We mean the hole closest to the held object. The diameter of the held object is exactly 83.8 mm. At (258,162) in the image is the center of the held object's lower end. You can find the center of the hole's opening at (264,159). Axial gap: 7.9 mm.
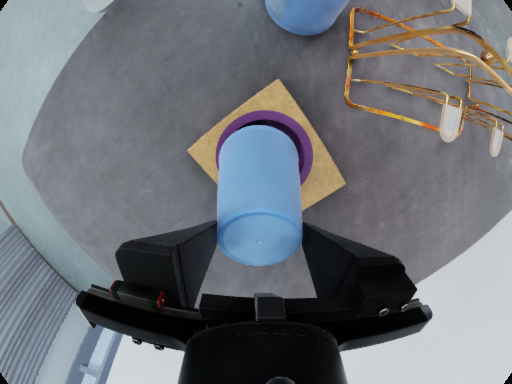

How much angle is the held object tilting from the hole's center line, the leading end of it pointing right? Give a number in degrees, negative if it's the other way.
0
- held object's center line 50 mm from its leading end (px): (258,190)
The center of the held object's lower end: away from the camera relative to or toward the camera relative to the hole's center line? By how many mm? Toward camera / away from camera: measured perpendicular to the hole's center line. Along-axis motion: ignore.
0 mm
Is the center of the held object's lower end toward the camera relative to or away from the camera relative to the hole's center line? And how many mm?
0 mm
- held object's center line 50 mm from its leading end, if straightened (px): (258,184)
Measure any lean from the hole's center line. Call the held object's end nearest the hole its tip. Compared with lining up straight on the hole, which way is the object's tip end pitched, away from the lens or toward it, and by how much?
Toward the lens, 8°
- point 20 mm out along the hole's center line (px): (264,166)
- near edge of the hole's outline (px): (263,119)
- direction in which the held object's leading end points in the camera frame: [0.01, -0.59, 0.80]
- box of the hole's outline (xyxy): [224, 119, 304, 194]
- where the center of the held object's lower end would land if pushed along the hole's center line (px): (258,160)
